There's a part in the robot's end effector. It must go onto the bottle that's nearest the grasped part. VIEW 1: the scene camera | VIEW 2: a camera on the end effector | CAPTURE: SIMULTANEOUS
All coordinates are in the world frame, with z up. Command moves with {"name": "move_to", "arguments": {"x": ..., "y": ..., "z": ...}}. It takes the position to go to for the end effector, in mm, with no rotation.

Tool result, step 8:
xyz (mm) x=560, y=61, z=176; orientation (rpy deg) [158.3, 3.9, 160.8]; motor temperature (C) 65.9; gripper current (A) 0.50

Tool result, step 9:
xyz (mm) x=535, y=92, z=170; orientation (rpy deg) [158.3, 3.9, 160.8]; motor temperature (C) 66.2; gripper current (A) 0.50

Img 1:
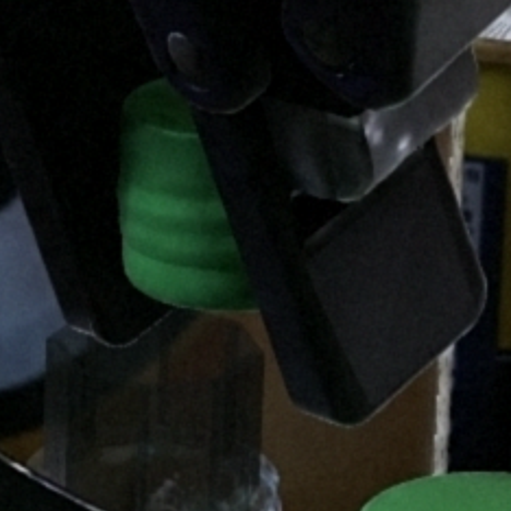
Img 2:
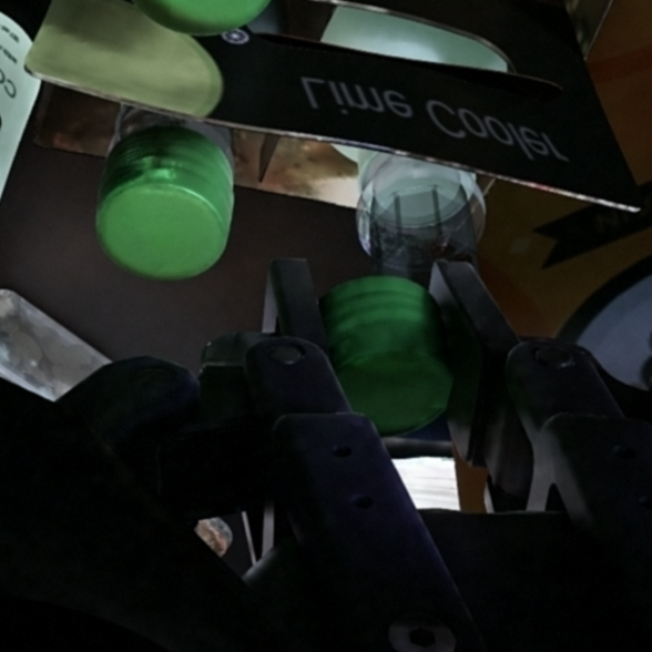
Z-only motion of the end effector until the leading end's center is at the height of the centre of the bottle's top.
{"name": "move_to", "arguments": {"x": 535, "y": 92, "z": 160}}
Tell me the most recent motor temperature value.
66.2 C
